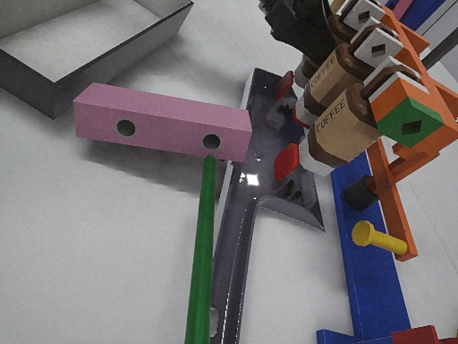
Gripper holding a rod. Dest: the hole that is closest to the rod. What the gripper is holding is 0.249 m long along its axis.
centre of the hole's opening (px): (211, 141)
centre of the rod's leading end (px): (210, 155)
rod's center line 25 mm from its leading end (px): (208, 174)
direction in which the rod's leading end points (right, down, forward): [-0.02, -0.55, 0.84]
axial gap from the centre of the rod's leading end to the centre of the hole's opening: 16 mm
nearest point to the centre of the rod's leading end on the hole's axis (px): (211, 152)
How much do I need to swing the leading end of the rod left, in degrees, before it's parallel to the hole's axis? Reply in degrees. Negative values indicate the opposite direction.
+1
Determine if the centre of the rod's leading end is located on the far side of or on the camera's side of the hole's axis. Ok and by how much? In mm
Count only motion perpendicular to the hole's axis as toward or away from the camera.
3 mm to the far side
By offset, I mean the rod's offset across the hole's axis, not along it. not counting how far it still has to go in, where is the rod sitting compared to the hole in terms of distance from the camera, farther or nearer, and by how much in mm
farther, 3 mm
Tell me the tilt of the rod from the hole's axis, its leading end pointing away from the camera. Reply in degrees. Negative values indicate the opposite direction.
+1
